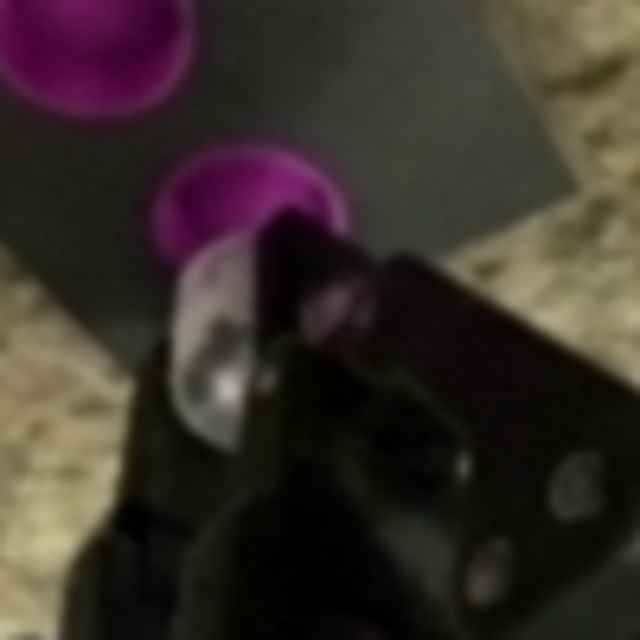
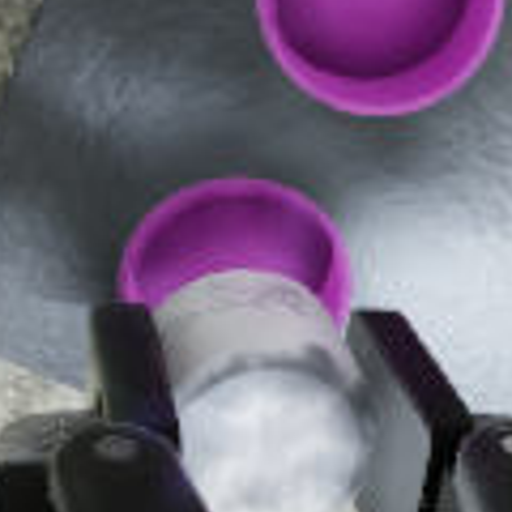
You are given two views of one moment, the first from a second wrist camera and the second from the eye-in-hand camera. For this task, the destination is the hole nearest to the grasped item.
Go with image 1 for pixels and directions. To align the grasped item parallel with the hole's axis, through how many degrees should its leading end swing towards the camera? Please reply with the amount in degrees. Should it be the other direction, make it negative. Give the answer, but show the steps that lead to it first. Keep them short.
If it were straight, the grasped item would be seen about 43° from end-on
It's seen about 38° from end-on
Its rear end leans 43 - 38 = 5° nearer to the camera, so its leading end points further from the camera
Answer: 5
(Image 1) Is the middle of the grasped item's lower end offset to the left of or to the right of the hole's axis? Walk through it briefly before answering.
Leading end at (264, 301), hole at (248, 224)
Gap along the axis ≈ 16.3 mm
Pushed straight in, it lands at (267, 237)
Its miss has a component of 20.0 px to the right
Scale that way ≈ 5.71 px/mm
Offset = 20.0 / 5.71 = 3.5 mm
Answer: right
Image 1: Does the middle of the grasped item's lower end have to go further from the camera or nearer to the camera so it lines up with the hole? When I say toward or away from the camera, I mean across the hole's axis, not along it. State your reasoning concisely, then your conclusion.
Image 1: leading end at (264, 301), hole at (248, 224)
Image 2: leading end at (237, 370), hole at (235, 289)
Let g be the gap along the axis, d the offset away from image 1's camera, and s the offset to the right in image 1
s ≈ 3.5 mm
In image 1 it looks 12.4 mm out along the axis: 0.64 g + 0.77 d - 0.01 s = 12.4
In image 2 it looks -1.1 mm across the axis (right is positive): -0.92 d + 0.39 s = -1.1
Solving: g = 16.2 mm, d = 2.7 mm
Answer: nearer
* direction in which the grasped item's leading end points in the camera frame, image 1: [-0.04, -0.50, 0.86]
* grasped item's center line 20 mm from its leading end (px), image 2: (262, 447)
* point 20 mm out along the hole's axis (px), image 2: (243, 353)
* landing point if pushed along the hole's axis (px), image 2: (231, 317)
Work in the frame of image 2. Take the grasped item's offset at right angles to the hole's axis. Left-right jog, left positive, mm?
-1.0 mm
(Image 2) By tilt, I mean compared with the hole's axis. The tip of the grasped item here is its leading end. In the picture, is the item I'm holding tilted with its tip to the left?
Yes
